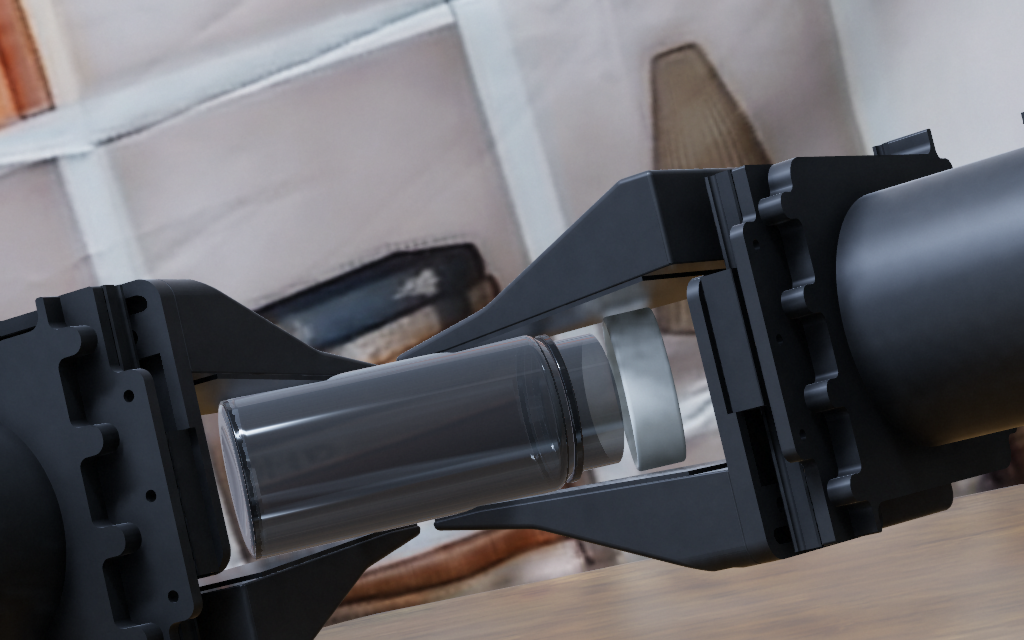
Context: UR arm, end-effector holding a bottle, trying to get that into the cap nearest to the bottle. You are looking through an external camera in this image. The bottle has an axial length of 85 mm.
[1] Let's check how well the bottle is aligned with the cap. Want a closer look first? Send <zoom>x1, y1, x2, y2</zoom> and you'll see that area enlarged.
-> <zoom>180, 100, 720, 640</zoom>
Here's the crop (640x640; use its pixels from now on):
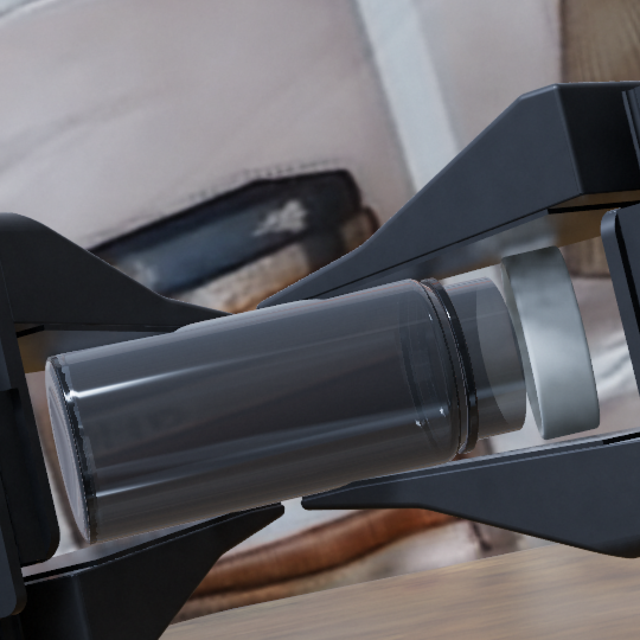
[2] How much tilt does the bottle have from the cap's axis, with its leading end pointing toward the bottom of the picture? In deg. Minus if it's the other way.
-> 0
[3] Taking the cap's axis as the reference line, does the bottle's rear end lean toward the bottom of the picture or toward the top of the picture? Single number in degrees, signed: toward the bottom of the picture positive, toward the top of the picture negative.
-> 0
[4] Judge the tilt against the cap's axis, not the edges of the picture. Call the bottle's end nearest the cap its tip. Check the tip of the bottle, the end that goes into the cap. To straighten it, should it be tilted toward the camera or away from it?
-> Toward the camera
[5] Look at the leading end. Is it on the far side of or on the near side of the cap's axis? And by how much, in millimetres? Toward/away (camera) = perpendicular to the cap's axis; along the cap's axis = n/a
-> Can't tell exactly from this view: somewhere between 3.0 mm to the far side and 18.0 mm to the far side. I'd look again from closer, or from another side.
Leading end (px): (500, 353)
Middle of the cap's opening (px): (521, 349)
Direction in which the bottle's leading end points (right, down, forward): [0.96, -0.21, 0.21]
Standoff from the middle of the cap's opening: 3.7 mm
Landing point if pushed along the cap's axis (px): (519, 349)
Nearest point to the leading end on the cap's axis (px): (502, 353)
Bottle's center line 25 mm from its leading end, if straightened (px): (373, 383)
